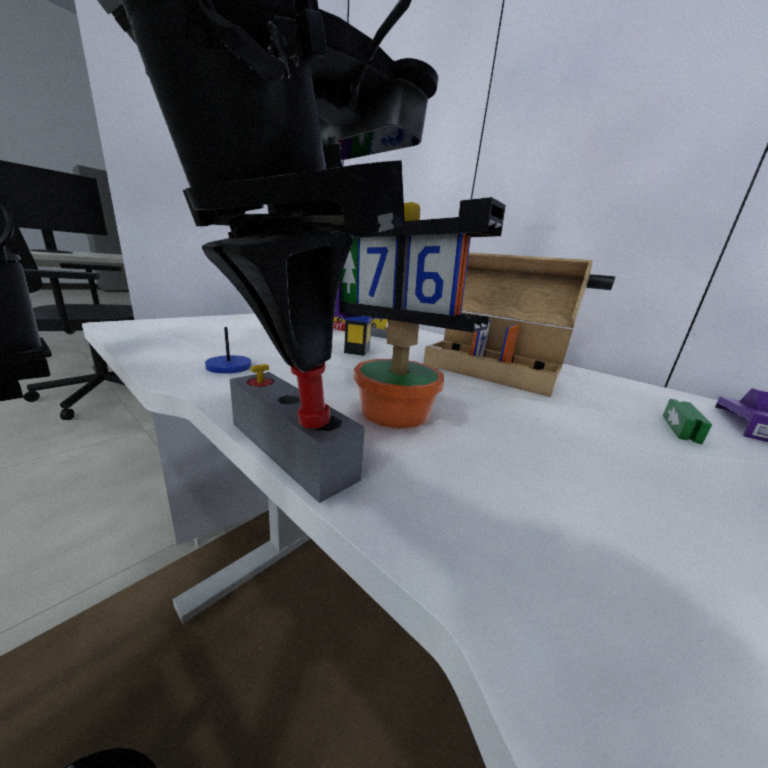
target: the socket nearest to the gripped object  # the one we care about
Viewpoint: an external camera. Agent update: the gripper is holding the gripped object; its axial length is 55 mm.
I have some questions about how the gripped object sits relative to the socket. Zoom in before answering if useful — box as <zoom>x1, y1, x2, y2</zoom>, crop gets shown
<zoom>270, 370, 370, 470</zoom>
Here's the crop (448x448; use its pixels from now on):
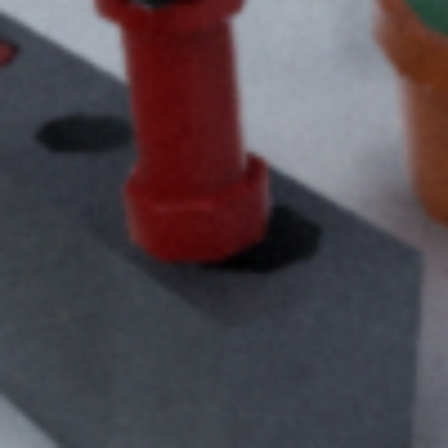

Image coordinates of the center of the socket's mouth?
[247, 236]

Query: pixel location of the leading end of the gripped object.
[202, 229]

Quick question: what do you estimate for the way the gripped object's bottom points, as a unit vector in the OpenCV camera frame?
[0.01, 0.89, 0.45]

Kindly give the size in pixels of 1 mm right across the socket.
6.8

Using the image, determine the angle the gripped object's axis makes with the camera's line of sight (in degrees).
58

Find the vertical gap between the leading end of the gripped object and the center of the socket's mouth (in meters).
0.003

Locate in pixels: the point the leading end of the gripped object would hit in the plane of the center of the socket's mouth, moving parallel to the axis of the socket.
[202, 250]

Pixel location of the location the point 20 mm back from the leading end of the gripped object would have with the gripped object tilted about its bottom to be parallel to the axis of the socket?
[203, 102]

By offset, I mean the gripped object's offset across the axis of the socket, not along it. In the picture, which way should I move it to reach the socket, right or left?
right

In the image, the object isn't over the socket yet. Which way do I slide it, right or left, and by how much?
Right, 7 mm

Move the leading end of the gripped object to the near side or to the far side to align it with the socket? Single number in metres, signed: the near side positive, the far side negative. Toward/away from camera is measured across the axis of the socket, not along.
-0.004

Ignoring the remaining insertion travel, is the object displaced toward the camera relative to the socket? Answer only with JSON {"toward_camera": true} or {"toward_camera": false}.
{"toward_camera": true}

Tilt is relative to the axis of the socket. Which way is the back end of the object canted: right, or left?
It's canted left.

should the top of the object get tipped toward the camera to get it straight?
no

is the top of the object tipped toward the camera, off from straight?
yes
